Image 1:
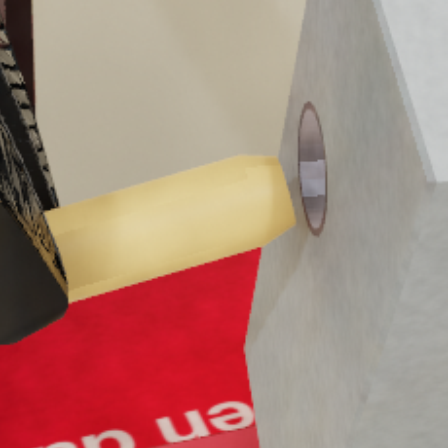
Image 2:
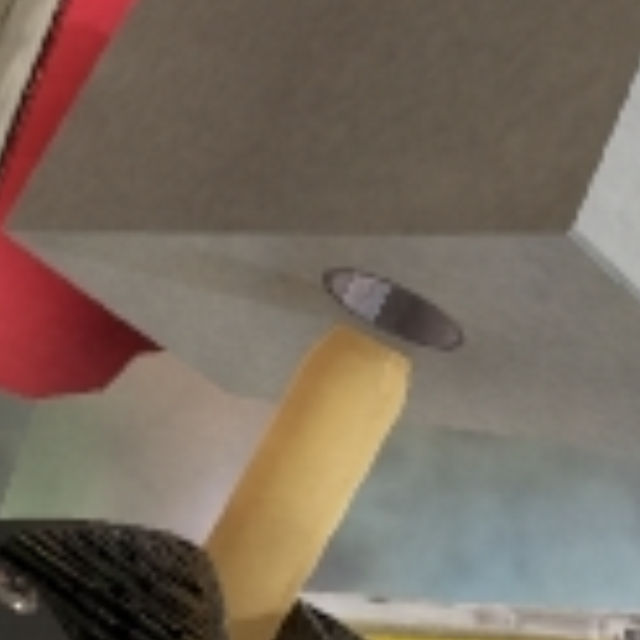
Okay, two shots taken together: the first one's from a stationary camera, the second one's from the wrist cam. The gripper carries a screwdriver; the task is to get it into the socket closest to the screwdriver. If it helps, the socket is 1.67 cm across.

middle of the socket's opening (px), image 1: (311,168)
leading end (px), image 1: (285,190)
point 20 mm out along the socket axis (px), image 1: (170,177)
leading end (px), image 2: (374,342)
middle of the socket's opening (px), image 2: (393,310)
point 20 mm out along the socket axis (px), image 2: (322,458)
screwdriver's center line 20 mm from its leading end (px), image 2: (295,488)
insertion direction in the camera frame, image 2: [0.42, -0.82, 0.38]
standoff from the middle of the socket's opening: 3.8 mm
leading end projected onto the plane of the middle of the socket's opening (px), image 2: (387,315)
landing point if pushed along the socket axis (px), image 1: (311,188)

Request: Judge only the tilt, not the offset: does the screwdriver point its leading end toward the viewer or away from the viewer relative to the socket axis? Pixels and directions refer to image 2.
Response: toward

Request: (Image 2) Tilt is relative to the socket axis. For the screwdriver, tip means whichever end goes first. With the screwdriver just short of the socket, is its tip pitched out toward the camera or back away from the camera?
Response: Out toward the camera

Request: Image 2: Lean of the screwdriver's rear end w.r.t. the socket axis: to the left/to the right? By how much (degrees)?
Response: 3 degrees left

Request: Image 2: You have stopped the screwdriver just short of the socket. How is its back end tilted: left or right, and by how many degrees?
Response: Left, 3°

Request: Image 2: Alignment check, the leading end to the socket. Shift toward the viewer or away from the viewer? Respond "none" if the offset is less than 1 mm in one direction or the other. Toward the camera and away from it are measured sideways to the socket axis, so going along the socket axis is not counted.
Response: toward

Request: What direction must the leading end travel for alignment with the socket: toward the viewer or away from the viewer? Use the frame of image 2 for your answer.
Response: toward

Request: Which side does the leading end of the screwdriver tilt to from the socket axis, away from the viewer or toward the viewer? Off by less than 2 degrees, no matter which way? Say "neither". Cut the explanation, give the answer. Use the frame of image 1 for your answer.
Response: toward

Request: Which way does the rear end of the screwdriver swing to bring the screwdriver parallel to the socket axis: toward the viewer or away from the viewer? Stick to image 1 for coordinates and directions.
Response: toward

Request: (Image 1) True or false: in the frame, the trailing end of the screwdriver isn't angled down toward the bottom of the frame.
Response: False

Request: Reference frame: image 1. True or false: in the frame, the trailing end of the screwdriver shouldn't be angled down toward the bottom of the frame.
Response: True

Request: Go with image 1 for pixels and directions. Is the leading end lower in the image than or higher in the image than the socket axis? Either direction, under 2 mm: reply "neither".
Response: lower

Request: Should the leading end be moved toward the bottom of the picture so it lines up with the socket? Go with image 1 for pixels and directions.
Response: no

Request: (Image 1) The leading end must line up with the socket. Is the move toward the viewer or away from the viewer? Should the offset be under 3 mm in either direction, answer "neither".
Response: neither
